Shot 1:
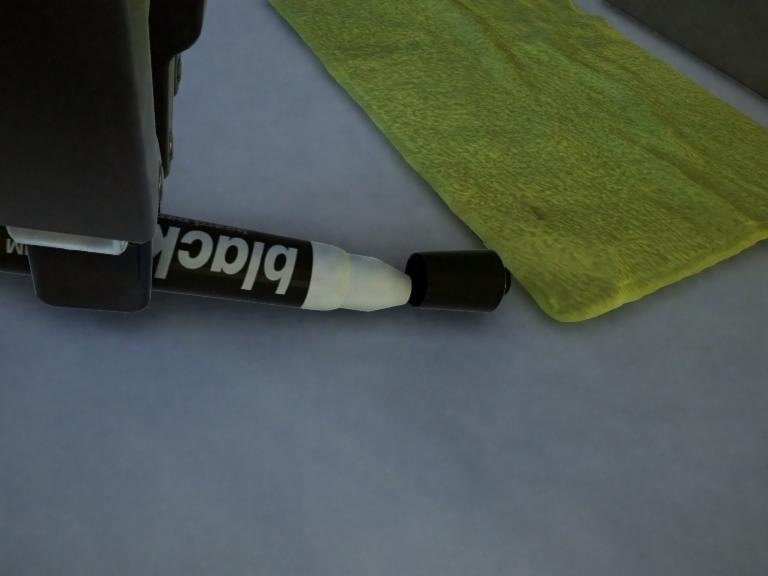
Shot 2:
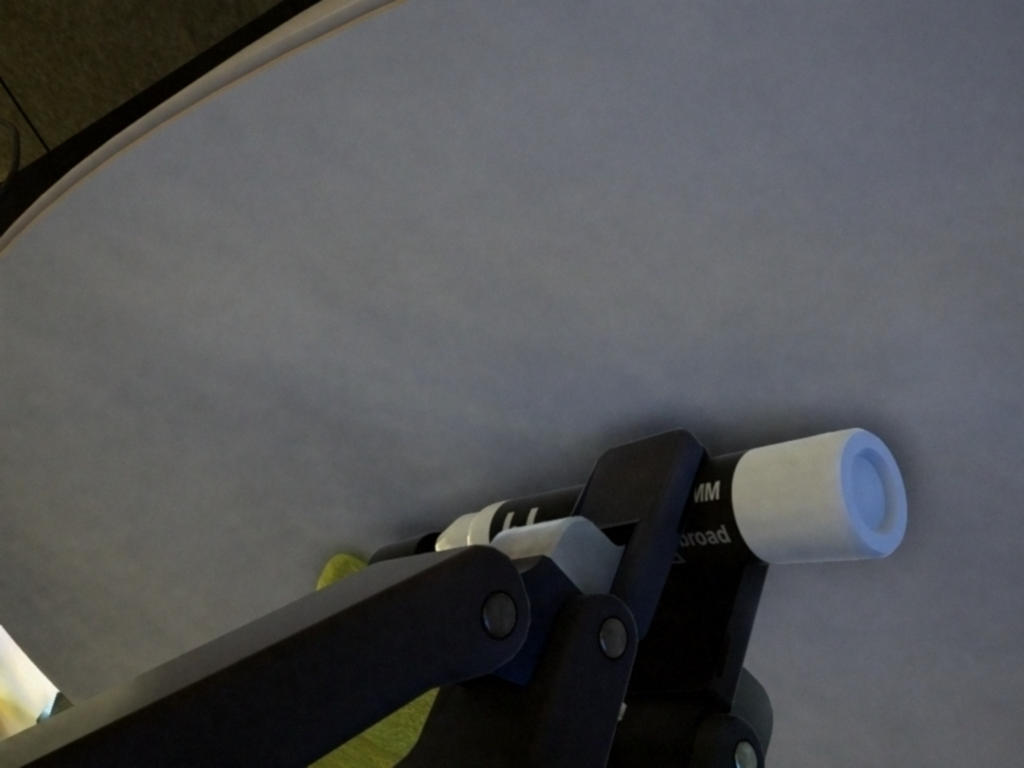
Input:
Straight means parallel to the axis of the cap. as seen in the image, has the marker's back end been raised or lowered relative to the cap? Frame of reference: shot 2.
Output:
it's been lowered.
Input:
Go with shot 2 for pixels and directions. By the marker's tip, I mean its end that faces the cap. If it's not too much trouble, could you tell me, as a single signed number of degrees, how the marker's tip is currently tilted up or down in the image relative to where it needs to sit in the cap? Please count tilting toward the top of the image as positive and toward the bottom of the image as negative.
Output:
+7.6°
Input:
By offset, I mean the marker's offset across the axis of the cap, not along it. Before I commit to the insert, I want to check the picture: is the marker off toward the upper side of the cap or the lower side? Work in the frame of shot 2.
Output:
It's off toward the upper side in the picture.
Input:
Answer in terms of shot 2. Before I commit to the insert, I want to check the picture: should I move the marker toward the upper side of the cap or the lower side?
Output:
Move it toward the lower side in the picture.
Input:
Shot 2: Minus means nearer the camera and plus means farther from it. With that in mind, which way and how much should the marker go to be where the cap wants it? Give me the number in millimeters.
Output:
-2.5 mm
